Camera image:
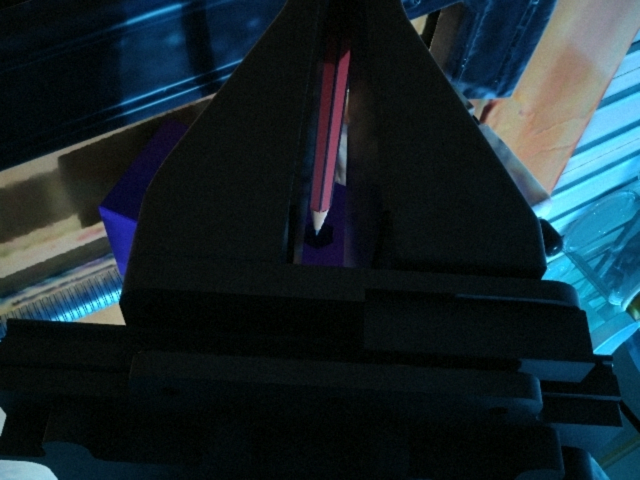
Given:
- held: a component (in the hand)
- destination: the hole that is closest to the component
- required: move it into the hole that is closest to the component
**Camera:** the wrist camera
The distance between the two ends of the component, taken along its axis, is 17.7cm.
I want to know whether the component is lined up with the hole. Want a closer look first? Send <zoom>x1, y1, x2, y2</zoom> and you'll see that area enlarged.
<zoom>240, 140, 360, 260</zoom>
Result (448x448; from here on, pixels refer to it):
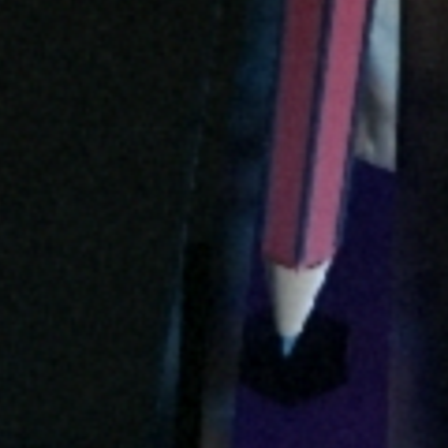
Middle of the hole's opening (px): (290, 352)
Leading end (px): (285, 353)
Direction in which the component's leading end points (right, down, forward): [-0.06, 0.45, 0.89]
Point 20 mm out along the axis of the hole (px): (303, 211)
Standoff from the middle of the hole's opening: 1 mm
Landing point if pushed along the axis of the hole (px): (284, 359)
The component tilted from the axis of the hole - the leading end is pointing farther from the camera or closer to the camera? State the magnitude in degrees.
Farther, 6.7 degrees
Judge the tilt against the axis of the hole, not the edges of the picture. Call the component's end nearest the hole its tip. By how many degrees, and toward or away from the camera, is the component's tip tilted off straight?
6.7 degrees, away from the camera.
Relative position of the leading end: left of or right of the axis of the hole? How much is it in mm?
0 mm
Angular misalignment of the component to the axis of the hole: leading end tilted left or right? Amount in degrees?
Left, 0.7 degrees
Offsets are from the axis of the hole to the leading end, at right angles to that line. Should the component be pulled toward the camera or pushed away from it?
pushed
